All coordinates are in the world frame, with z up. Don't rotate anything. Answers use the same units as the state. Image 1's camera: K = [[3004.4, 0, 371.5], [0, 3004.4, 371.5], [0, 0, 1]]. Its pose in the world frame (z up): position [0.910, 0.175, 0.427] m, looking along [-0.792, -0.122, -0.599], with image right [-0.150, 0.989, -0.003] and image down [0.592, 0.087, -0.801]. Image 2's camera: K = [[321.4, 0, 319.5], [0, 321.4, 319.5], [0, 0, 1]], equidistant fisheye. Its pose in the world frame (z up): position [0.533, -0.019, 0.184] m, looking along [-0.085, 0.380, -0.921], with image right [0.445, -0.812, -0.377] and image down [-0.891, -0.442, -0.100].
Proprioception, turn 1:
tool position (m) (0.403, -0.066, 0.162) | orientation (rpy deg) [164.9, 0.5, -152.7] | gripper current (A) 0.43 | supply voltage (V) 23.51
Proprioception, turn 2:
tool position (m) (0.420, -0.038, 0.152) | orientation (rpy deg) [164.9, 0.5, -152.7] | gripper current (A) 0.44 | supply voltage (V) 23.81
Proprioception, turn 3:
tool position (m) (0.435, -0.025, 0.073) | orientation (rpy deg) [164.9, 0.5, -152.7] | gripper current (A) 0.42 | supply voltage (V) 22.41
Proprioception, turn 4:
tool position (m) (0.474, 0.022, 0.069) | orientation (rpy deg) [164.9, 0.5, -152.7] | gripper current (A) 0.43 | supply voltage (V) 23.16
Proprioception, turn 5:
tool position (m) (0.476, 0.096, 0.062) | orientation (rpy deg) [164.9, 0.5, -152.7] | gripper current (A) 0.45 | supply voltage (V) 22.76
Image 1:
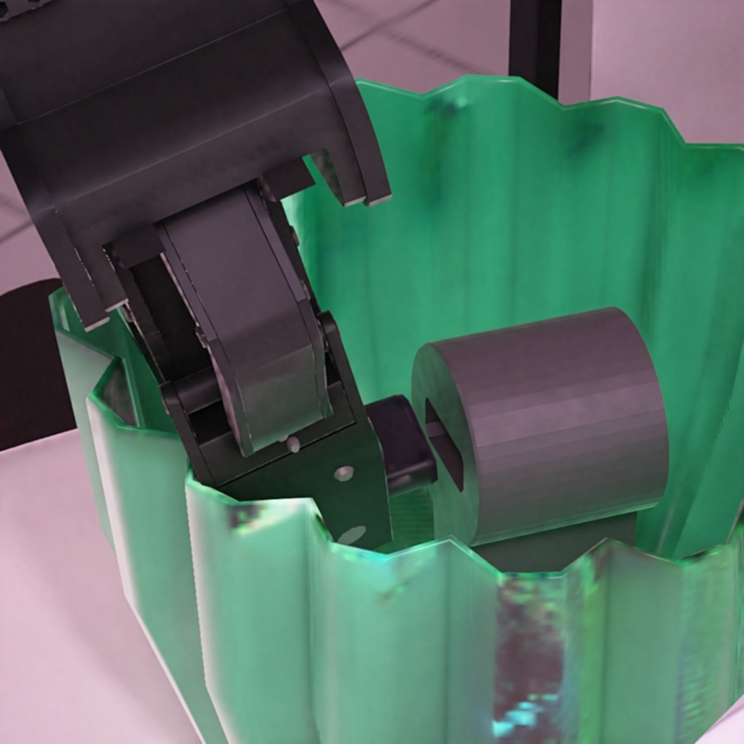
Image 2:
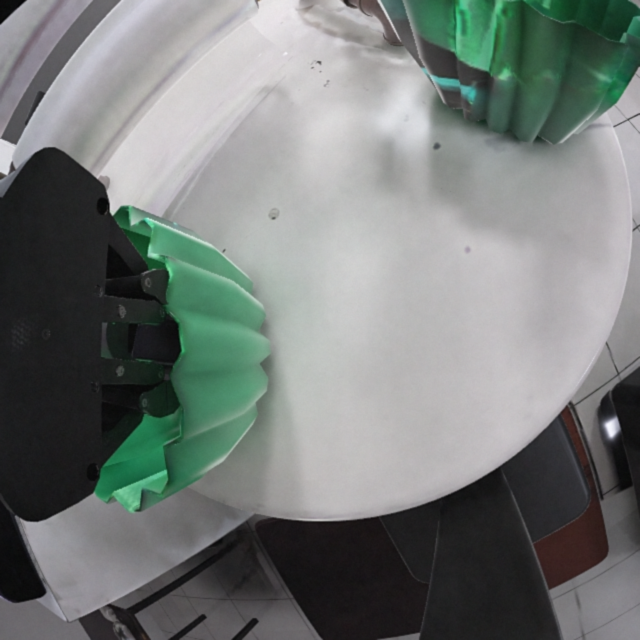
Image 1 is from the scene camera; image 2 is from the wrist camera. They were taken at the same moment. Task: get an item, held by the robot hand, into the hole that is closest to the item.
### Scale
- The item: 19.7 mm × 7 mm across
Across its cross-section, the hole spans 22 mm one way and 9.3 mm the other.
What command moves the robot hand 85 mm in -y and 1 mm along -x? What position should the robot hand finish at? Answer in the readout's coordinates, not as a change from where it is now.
(0.475, 0.011, 0.062)

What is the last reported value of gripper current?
0.45 A
